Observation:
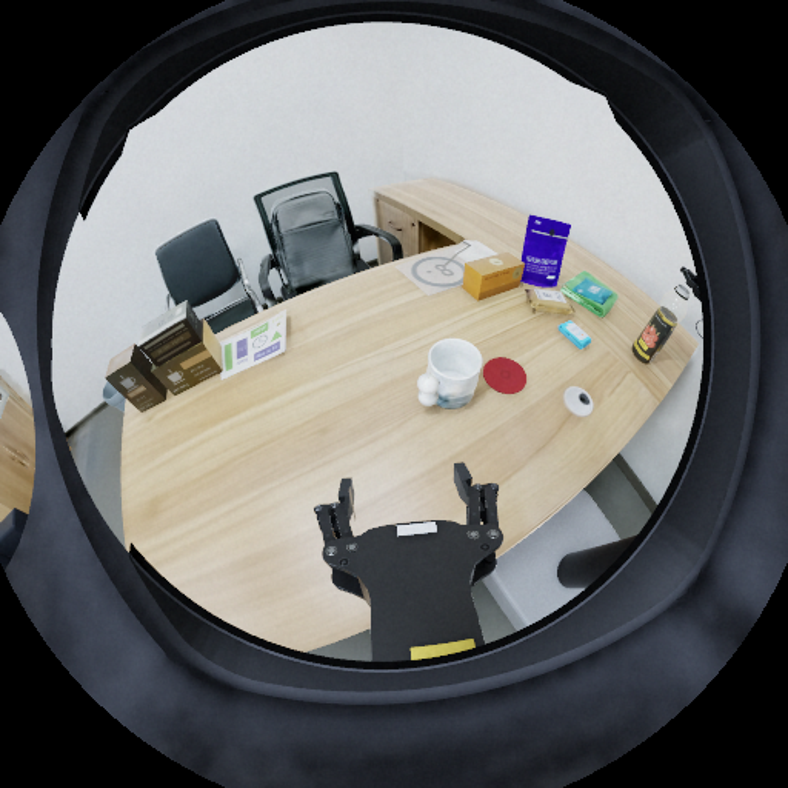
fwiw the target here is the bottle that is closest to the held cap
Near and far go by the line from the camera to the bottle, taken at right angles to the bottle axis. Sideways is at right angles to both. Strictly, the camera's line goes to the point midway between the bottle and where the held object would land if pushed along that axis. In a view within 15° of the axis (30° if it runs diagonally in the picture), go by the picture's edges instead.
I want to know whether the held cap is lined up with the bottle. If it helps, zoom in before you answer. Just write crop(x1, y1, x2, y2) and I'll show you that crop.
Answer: crop(620, 220, 780, 380)
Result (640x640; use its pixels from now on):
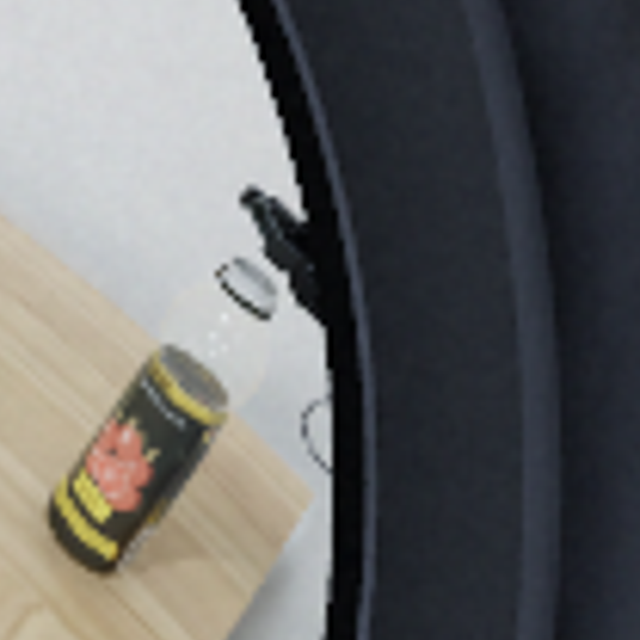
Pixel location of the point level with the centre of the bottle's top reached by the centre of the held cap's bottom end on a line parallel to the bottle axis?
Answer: [248, 264]
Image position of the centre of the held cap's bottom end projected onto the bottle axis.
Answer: [270, 249]
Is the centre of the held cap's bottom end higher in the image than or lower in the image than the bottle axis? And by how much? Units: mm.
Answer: Unclear from this view: probably between 14.0 mm higher and 2.0 mm lower. I'd look again from closer, or from another side.
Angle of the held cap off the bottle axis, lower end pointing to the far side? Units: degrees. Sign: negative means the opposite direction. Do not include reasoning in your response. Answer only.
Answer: -16
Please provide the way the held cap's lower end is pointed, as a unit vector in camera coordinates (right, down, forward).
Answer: [-0.41, 0.28, 0.87]
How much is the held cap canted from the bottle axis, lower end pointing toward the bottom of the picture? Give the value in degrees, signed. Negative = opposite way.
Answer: -28
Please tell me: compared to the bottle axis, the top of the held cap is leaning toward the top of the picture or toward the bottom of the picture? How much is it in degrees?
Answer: down, 28 deg
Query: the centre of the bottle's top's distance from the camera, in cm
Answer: 77.8 cm
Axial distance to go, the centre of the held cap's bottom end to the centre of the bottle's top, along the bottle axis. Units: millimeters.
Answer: Can't tell exactly at this size: roughly 0 to 67 mm. A closer look would help.
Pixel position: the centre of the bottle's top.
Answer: [255, 275]
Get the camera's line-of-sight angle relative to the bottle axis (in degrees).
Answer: 73 deg
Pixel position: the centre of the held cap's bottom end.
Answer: [262, 238]
